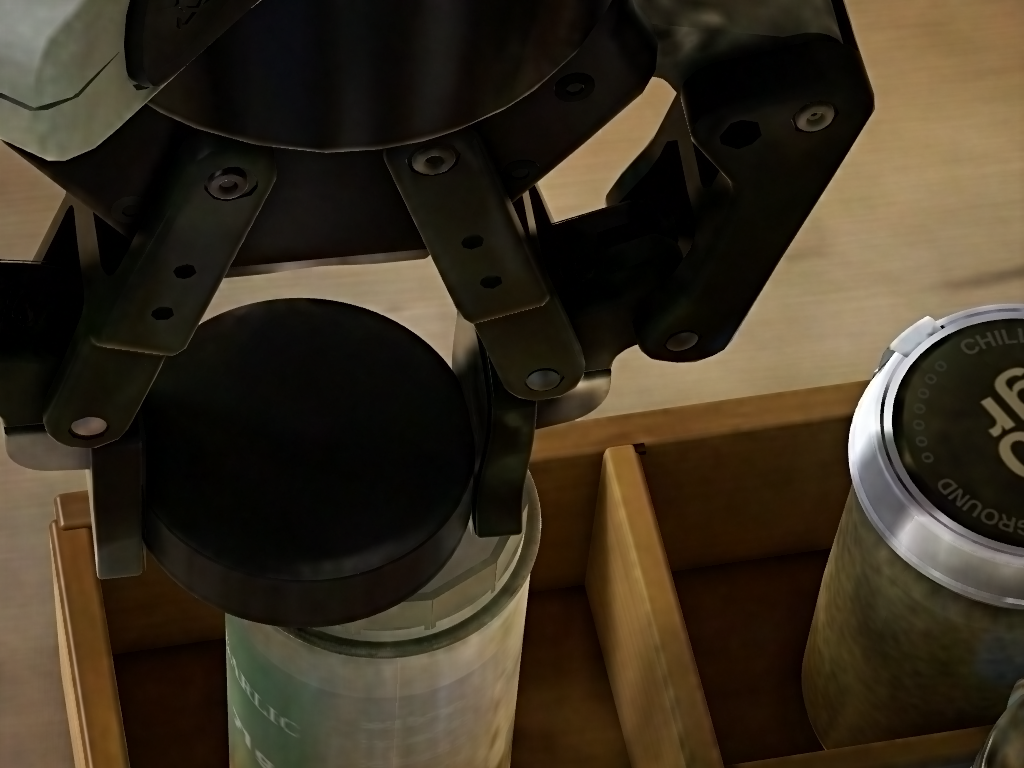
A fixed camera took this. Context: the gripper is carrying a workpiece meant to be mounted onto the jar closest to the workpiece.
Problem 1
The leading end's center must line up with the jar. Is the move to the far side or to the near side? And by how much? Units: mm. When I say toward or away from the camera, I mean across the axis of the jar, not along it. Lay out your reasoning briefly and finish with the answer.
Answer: Leading end at [301, 482], jar at [380, 478]
Gap along the axis ≈ 6.0 mm
Pushed straight on, it lands at [301, 504]
Its miss has a component of 27.6 px to the near side
Scale that way ≈ 5.68 px/mm
Offset = 27.6 / 5.68 = 4.9 mm
So: Far side, 4.9 mm

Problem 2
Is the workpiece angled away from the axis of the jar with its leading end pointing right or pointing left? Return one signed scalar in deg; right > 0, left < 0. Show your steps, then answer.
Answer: Leading end at [301, 482]
10 mm back along its center line: [303, 442]
If it were straight, that would be at [302, 443]
The difference has a component of 1.4 px right
At about 7.01 px/mm, that's 1.4 / 7.01 = 0.2 mm
Its top leans asin(0.2 / 10) = 1° that way, so its leading end points left
So: -1

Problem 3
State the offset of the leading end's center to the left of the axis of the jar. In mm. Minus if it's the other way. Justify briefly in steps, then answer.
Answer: Leading end at [301, 482], jar at [380, 478]
Gap along the axis ≈ 6.0 mm
Pushed straight on, it lands at [301, 504]
Its miss has a component of 77.8 px left
Scale that way ≈ 6.81 px/mm
Offset = 77.8 / 6.81 = 11.4 mm
So: 11.4

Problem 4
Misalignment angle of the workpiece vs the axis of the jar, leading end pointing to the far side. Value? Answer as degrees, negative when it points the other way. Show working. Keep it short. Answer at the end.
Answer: Leading end at [301, 482]
10 mm back along its center line: [303, 442]
If it were straight, that would be at [302, 443]
The difference has a component of 1.1 px to the far side
At about 5.79 px/mm, that's 1.1 / 5.79 = 0.2 mm
Its top leans asin(0.2 / 10) = 1° that way, so its leading end points to the near side
So: -1

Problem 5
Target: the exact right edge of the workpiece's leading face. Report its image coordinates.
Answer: [474, 487]

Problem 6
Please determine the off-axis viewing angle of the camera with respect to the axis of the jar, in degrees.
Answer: 34 degrees

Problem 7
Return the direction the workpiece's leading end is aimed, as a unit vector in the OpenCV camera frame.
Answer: [-0.07, 0.59, 0.80]

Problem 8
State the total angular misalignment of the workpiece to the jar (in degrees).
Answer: 2 degrees
